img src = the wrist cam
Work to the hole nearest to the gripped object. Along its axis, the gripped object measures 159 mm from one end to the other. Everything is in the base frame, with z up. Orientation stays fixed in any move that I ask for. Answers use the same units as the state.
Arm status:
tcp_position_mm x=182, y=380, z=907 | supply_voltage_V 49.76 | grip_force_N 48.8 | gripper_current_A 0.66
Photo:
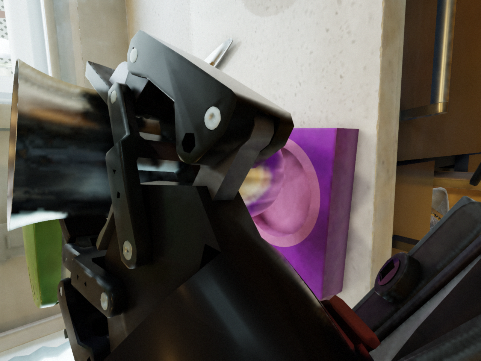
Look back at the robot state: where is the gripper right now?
x=182, y=380, z=907
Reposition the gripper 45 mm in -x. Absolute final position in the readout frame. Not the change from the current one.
x=137, y=380, z=907
